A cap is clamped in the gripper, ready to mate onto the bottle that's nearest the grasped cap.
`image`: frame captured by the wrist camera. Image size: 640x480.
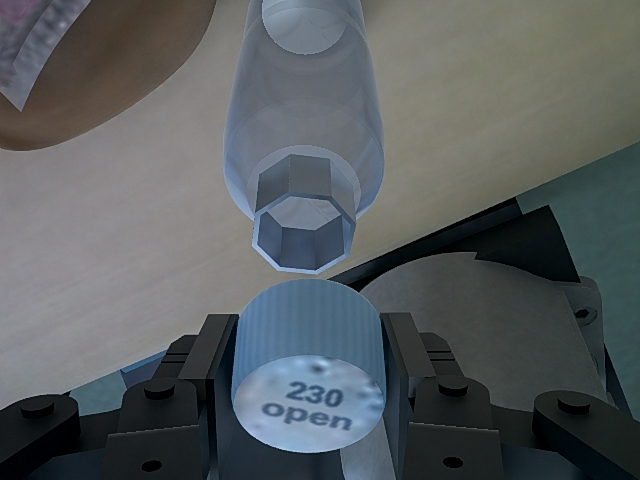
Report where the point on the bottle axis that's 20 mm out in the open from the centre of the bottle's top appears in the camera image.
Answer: x=303, y=285
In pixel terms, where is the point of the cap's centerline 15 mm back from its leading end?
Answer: x=309, y=380
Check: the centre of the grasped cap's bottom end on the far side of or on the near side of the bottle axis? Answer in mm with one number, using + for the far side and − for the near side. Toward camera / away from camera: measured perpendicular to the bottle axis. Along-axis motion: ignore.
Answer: +5.1
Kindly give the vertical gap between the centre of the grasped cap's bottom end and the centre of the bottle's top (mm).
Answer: 30.4
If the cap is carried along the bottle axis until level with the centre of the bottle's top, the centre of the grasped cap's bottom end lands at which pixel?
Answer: x=309, y=250
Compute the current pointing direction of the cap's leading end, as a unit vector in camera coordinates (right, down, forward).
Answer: [0.00, -0.60, 0.80]
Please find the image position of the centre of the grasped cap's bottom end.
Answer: x=309, y=331
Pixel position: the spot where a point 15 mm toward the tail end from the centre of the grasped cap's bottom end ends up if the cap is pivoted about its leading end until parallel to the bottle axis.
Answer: x=309, y=381
